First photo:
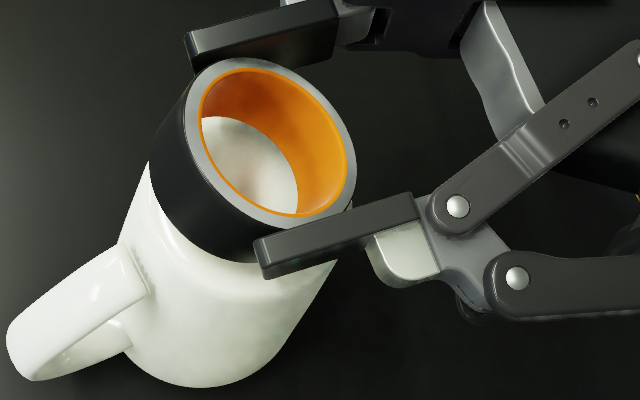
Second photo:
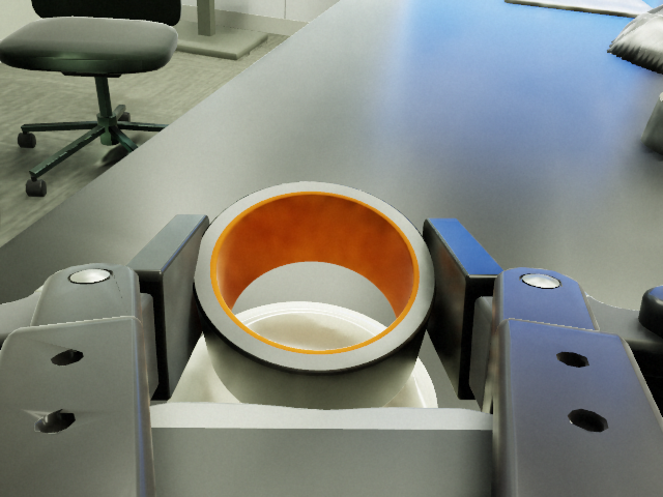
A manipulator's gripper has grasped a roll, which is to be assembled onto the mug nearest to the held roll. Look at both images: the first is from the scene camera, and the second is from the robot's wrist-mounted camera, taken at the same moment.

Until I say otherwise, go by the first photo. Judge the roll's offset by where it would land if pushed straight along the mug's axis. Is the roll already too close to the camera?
Yes

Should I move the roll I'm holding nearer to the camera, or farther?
I should move it farther.

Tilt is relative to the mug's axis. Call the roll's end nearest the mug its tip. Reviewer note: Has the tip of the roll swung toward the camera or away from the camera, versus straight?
The tip has swung 10° toward the camera.

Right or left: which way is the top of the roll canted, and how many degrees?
Right, 12 degrees

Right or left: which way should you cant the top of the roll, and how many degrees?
Left, 12 degrees

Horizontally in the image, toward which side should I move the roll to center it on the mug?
The right.

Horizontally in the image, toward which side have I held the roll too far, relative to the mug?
The left.

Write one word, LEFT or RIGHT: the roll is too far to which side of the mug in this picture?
LEFT
